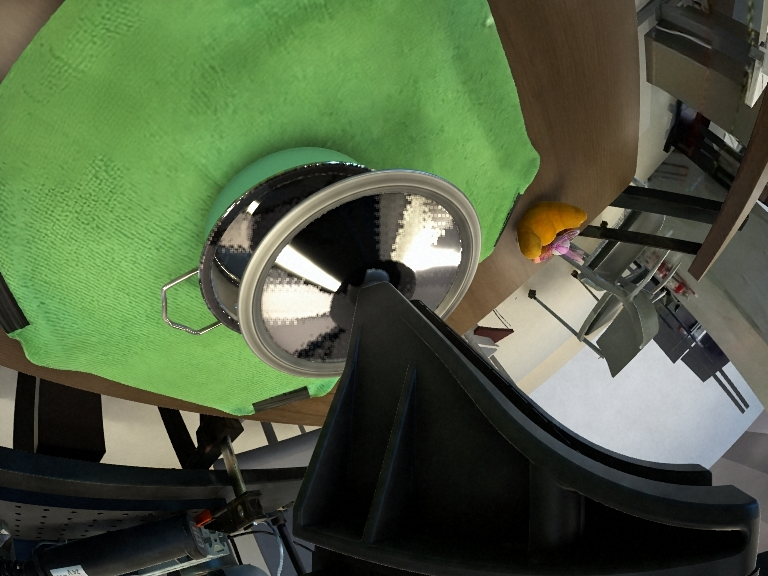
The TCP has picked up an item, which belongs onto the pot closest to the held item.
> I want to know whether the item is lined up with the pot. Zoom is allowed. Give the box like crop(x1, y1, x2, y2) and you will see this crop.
crop(140, 0, 560, 420)
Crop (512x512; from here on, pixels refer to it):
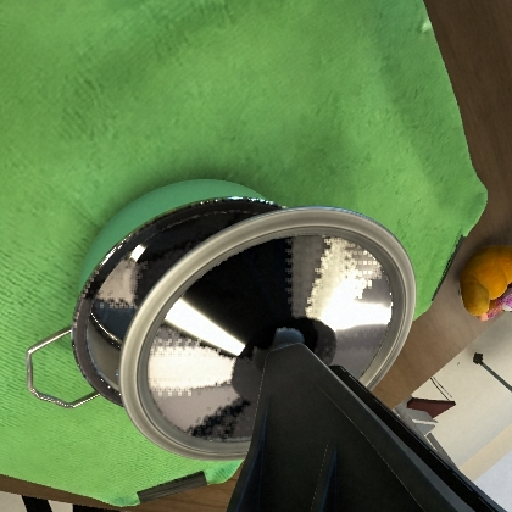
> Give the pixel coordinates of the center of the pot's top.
(211, 325)
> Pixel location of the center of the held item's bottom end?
(279, 353)
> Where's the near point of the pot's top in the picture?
(148, 222)
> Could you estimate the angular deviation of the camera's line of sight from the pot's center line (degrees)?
47°
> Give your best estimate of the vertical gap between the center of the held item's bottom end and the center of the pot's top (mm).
30 mm
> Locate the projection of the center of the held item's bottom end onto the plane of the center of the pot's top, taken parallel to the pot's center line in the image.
(242, 294)
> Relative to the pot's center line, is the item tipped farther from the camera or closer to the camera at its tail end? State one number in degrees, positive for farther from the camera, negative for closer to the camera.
-5
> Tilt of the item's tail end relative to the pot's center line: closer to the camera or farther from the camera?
Closer
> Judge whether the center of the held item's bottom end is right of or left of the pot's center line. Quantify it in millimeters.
Right, 15 mm
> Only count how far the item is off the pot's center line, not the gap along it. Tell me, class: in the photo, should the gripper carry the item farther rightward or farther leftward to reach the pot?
It should carry it farther leftward.
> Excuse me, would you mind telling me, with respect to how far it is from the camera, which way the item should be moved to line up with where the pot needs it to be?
Farther from the camera
